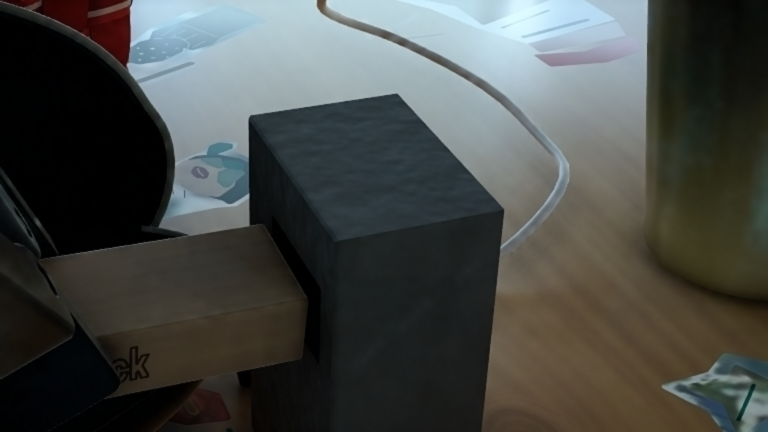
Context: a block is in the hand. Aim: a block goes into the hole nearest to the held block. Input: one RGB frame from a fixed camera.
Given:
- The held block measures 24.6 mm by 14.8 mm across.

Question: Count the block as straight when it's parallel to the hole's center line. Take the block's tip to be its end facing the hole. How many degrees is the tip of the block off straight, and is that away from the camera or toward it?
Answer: 3°, away from the camera
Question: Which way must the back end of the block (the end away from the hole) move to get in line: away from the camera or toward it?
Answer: Away from the camera
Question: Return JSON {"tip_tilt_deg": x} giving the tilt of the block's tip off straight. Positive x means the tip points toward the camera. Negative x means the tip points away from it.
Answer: {"tip_tilt_deg": -3}
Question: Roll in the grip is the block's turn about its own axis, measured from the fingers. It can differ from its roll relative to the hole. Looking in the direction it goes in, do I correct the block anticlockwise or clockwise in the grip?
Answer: clockwise
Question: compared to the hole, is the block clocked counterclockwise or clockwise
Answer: clockwise
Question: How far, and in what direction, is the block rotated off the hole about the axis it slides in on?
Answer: 5 degrees clockwise
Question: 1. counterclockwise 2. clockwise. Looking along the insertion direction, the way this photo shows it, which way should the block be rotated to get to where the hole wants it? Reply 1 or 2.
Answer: 1
